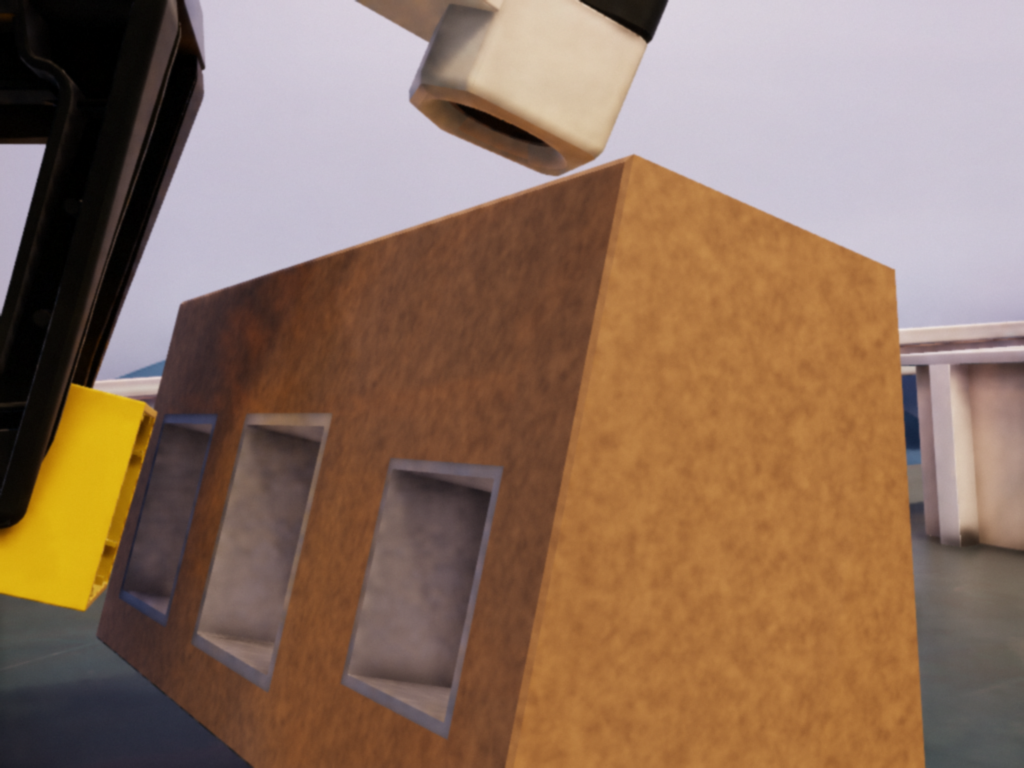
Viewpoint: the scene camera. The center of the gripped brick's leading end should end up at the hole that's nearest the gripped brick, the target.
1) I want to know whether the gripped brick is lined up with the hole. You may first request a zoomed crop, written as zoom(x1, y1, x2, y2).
zoom(0, 208, 560, 768)
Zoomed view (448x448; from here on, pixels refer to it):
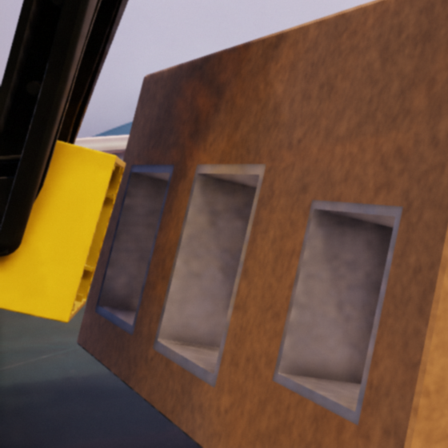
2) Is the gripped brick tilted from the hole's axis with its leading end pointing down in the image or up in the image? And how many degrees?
2.5° down
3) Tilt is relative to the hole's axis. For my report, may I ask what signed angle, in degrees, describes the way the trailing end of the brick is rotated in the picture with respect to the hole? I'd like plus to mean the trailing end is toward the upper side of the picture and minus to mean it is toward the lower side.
+2.5°
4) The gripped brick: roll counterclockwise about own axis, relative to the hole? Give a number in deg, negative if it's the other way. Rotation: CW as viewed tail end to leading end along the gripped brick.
-1.9
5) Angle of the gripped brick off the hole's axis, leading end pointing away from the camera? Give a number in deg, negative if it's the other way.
-16.5
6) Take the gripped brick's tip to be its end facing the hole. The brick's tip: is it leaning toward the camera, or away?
toward
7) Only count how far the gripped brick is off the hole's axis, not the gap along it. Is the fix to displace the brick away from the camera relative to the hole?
No
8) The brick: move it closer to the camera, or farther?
Closer
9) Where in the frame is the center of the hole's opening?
[204, 263]
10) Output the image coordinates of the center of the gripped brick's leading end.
[99, 235]
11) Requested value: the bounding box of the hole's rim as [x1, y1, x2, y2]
[157, 173, 259, 374]
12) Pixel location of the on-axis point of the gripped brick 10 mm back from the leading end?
[49, 223]
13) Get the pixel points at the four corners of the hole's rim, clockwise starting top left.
[197, 173], [259, 174], [213, 374], [157, 340]
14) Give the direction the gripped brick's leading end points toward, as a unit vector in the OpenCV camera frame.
[0.94, 0.27, 0.22]
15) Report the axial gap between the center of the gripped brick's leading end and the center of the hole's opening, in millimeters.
19.1
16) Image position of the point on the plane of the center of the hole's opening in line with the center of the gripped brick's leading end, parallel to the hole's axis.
[190, 253]
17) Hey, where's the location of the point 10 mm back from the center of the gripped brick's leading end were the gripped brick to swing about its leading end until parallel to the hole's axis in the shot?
[48, 225]
